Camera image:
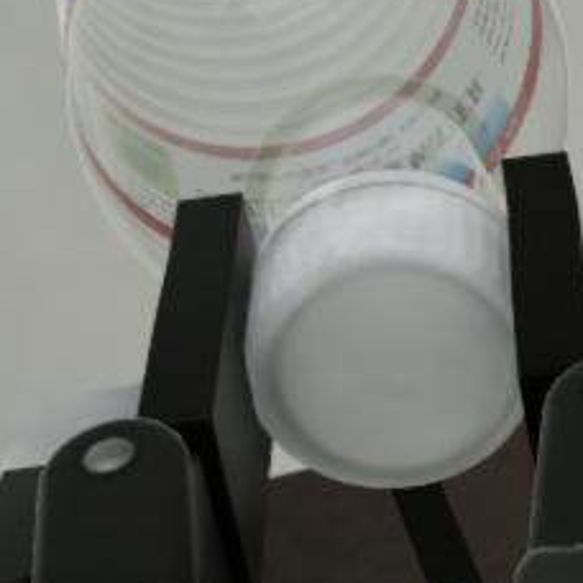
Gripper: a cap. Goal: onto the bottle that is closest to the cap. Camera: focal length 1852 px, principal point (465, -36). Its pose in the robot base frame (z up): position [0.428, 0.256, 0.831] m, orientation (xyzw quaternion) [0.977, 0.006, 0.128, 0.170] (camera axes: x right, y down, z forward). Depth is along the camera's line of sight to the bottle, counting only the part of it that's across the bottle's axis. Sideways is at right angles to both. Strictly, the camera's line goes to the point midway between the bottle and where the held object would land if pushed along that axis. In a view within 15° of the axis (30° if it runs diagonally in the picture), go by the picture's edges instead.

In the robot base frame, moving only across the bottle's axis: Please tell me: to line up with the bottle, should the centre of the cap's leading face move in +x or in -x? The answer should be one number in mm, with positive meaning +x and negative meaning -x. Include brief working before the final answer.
Move right ≈ 2.3 mm, along [0.92, 0.40, 0.00]
Move away from the camera ≈ 0.2 mm, along [0.40, -0.92, 0.00]
x: 2.3 × 0.92 + 0.2 × 0.4 = 2.2 mm
Answer: 2.2
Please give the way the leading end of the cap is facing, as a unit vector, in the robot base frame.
[0.22, 0.05, -0.97]
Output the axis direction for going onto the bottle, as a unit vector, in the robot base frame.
[0.00, 0.00, -1.00]
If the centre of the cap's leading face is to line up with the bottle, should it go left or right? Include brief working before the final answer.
Leading end at (392, 291), bottle at (376, 202)
Gap along the axis ≈ 18.3 mm
Pushed straight on, it lands at (357, 209)
Its miss has a component of 20.7 px left
Scale that way ≈ 9.09 px/mm
Offset = 20.7 / 9.09 = 2.3 mm
Answer: right
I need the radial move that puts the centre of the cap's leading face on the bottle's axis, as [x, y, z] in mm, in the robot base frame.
[2.2, 0.7, 0.0]
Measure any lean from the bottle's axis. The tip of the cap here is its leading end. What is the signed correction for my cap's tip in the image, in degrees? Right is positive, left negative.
-13°
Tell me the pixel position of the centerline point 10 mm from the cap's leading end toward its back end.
(391, 347)
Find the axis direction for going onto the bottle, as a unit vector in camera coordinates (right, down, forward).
[-0.25, -0.33, 0.91]
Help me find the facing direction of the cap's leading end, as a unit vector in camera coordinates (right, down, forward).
[-0.02, -0.38, 0.92]
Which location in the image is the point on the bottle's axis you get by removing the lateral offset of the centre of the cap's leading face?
(413, 283)
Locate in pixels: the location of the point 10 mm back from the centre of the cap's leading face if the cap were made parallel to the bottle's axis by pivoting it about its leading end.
(414, 342)
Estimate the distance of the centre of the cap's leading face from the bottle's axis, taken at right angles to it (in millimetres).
2.3 mm
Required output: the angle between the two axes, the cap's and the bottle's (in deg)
13°
